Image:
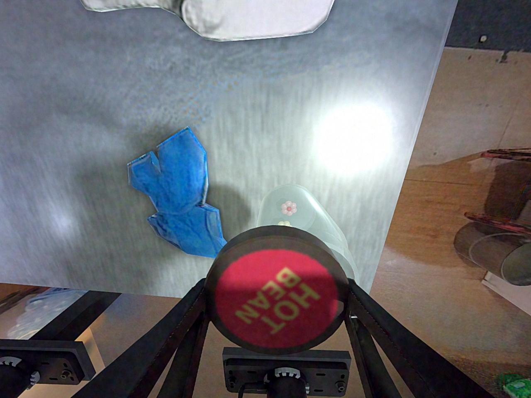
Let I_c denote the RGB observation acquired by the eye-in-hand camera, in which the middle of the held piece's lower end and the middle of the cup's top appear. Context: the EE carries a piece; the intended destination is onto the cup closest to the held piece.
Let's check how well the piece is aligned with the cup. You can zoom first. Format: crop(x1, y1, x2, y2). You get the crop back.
crop(150, 98, 450, 398)
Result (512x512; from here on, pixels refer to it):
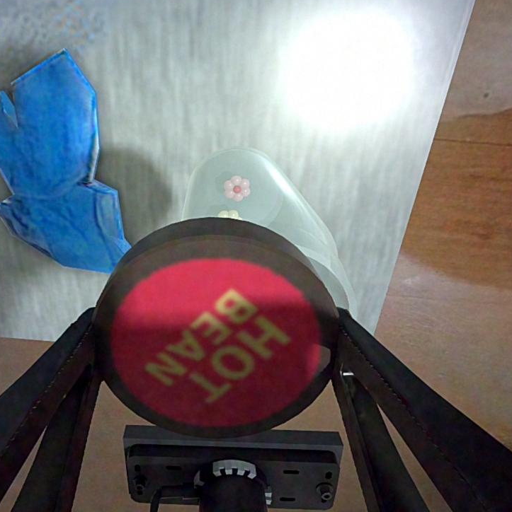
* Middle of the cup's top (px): (266, 319)
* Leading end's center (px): (213, 319)
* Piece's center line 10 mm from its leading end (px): (214, 345)
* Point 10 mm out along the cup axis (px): (272, 344)
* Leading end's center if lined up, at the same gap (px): (270, 333)
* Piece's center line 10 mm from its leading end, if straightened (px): (214, 346)
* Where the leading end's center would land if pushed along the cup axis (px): (213, 306)
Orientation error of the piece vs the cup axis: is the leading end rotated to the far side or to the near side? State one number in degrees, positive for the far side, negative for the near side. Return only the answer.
1
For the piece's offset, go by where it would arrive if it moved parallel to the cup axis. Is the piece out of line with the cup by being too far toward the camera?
Yes
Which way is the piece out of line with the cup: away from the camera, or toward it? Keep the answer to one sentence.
It is out of line toward the camera.
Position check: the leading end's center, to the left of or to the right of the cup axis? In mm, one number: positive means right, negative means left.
-17
